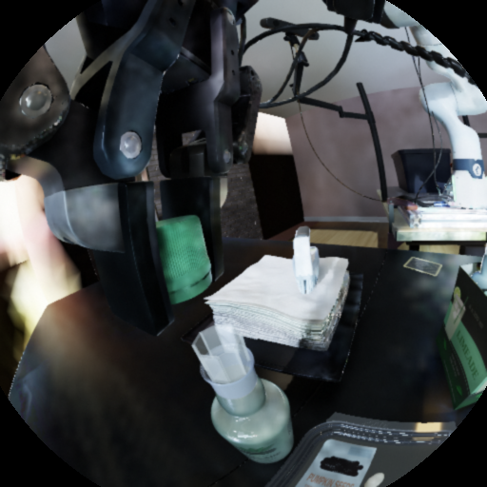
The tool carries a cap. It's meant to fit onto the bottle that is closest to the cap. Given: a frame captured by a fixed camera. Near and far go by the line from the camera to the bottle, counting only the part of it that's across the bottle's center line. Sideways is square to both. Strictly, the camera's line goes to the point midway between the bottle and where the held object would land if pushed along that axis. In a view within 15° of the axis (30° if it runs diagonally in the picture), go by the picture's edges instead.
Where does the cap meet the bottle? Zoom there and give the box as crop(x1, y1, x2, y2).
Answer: crop(100, 220, 300, 420)
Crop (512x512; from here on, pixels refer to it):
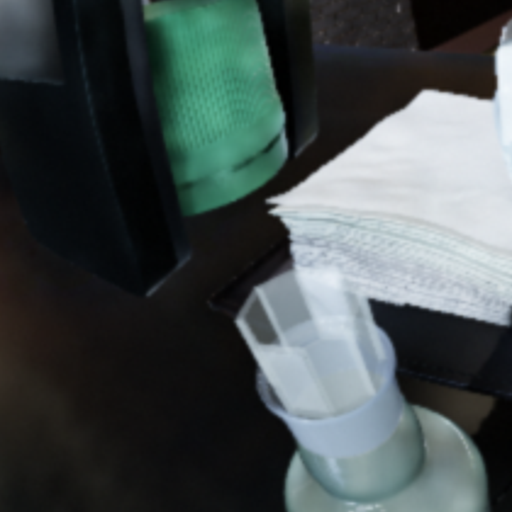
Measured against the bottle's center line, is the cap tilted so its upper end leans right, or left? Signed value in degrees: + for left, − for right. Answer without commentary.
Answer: -3
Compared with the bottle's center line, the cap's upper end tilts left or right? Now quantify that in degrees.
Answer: 3 deg right
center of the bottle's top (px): (298, 307)
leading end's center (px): (194, 168)
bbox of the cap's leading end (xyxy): [105, 129, 288, 221]
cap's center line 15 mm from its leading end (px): (163, 58)
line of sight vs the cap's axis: 67 deg
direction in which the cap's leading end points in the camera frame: [0.16, 0.95, 0.26]
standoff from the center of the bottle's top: 27 mm
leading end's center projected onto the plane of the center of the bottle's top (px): (260, 318)
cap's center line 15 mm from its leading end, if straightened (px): (156, 59)
